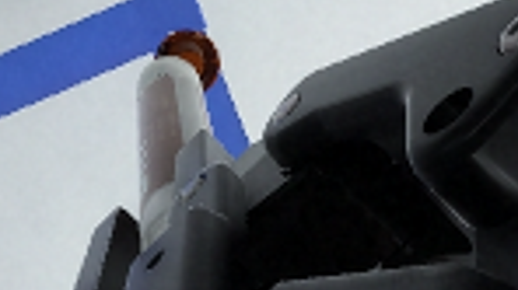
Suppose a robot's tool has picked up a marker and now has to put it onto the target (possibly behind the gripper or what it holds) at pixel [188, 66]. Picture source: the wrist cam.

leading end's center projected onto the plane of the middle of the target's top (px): (168, 85)
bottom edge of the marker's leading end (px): (168, 120)
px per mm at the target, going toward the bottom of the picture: 3.6

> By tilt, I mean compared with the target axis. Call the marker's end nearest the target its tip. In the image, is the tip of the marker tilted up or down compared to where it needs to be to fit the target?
up

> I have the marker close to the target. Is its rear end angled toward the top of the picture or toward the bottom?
Bottom
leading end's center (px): (168, 87)

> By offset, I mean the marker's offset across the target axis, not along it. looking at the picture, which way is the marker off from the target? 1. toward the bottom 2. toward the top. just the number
1

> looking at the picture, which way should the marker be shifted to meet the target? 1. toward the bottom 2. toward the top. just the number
2

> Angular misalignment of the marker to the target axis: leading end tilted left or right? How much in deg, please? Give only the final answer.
0.2° left
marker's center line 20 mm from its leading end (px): (171, 112)
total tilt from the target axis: 7.9°
